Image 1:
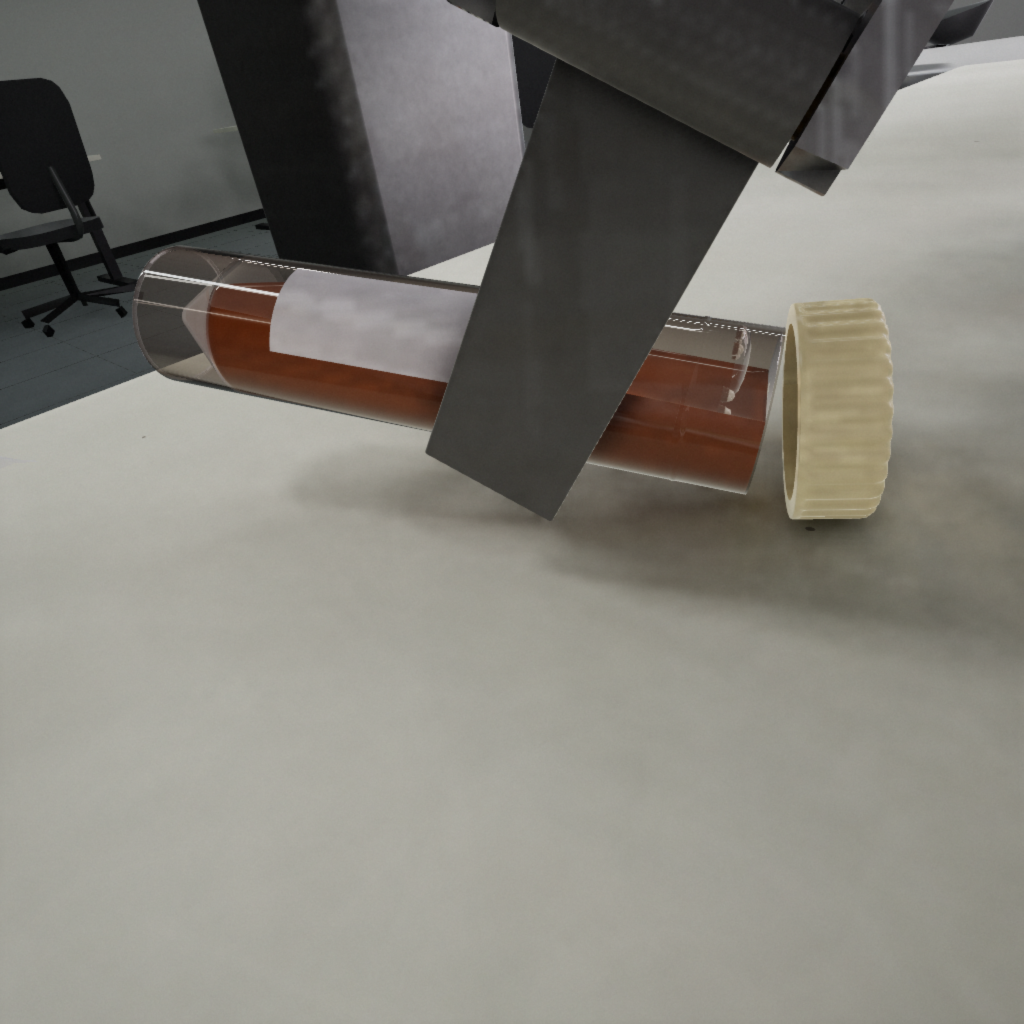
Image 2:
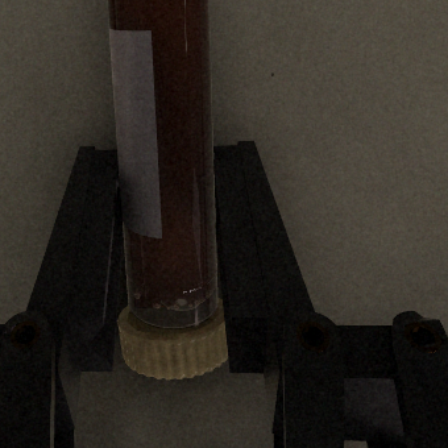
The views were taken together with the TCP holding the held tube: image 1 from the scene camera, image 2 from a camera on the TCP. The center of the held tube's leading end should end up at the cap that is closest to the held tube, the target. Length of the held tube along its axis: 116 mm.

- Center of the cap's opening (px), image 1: [790, 413]
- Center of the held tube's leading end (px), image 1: [764, 413]
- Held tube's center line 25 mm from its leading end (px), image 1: [615, 387]
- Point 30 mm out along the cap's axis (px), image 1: [605, 420]
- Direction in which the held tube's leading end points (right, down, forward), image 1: [0.94, 0.22, -0.25]
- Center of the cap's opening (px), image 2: [172, 313]
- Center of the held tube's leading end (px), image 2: [172, 300]
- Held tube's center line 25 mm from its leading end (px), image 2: [169, 226]
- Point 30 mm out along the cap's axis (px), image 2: [160, 217]
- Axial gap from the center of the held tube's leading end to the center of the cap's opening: 4 mm
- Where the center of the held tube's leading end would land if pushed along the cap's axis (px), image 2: [174, 312]
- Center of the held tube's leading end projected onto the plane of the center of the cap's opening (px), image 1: [789, 412]
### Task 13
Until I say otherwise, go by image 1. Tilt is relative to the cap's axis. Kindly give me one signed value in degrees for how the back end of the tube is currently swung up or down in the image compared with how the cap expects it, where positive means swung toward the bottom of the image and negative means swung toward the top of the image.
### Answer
-12.7°
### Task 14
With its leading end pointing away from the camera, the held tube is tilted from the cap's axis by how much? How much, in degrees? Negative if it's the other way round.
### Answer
0.7
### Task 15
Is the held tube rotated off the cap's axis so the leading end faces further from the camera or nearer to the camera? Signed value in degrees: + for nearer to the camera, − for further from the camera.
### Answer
-0.7
